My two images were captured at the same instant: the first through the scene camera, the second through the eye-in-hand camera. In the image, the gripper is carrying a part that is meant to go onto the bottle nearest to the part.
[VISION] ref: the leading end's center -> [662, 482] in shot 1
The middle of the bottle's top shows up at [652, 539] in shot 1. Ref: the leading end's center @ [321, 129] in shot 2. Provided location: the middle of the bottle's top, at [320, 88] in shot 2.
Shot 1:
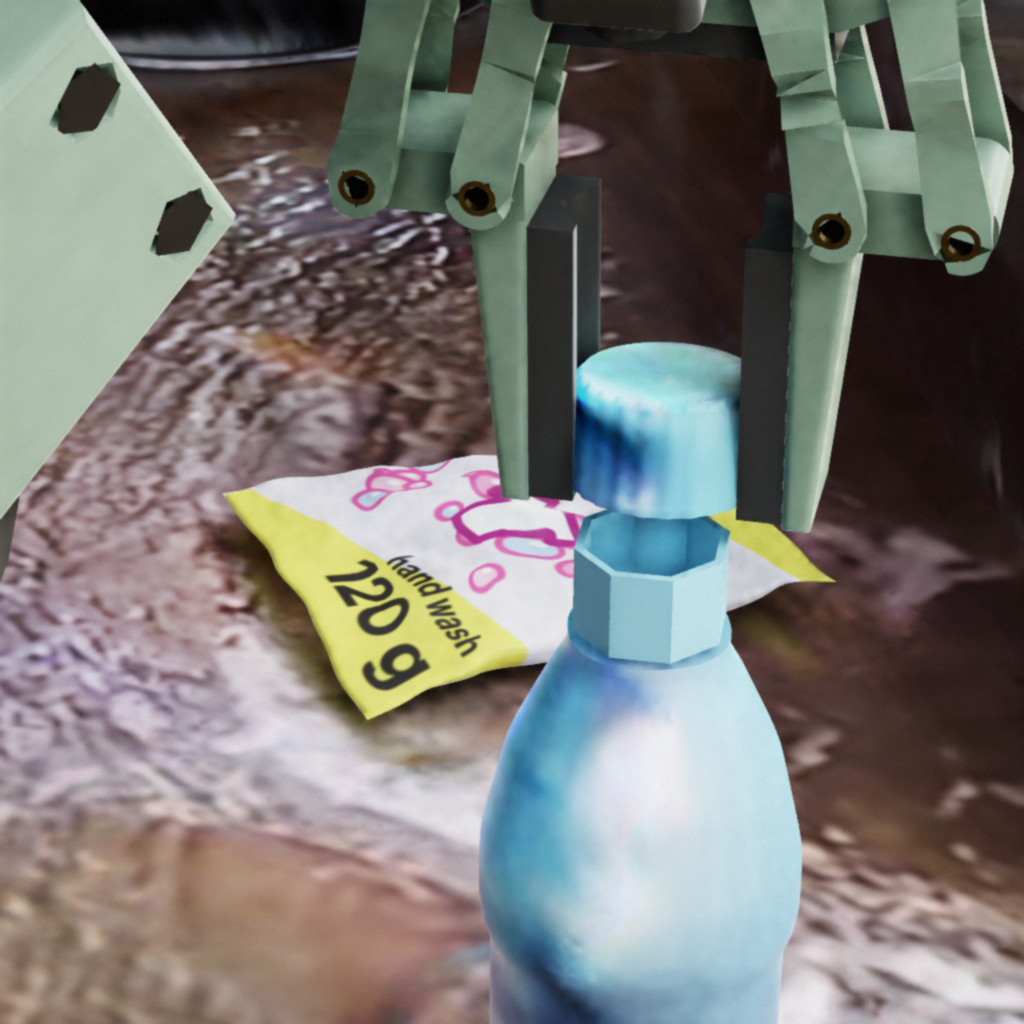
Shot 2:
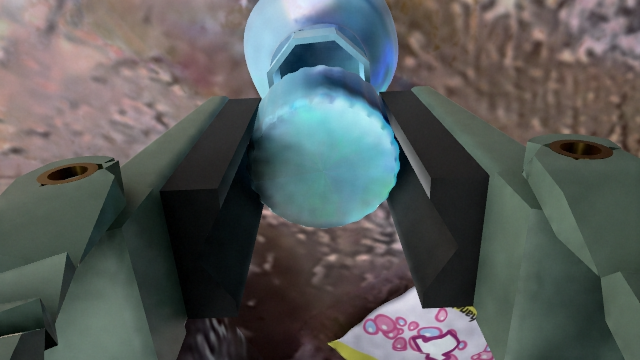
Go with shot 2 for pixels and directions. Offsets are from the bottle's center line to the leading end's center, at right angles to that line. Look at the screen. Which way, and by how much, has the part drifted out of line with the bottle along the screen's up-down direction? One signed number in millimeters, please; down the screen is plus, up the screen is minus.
+8.3 mm
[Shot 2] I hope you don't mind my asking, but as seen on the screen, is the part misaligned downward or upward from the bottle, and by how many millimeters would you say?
Downward, 8.3 mm
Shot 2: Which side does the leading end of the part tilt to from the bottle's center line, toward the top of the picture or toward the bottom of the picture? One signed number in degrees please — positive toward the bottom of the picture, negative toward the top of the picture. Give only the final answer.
-7
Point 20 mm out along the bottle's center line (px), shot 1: [655, 434]
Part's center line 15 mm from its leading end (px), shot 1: [666, 398]
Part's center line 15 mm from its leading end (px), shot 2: [323, 160]
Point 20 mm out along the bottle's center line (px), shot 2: [320, 111]
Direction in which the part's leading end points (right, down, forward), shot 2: [-0.02, -0.52, 0.85]
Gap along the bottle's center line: 6.4 mm
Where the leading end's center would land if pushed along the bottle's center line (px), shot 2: [321, 121]
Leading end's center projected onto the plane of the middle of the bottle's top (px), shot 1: [661, 515]
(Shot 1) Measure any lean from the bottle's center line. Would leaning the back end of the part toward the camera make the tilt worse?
No
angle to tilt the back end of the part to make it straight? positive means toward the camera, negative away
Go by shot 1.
+7°
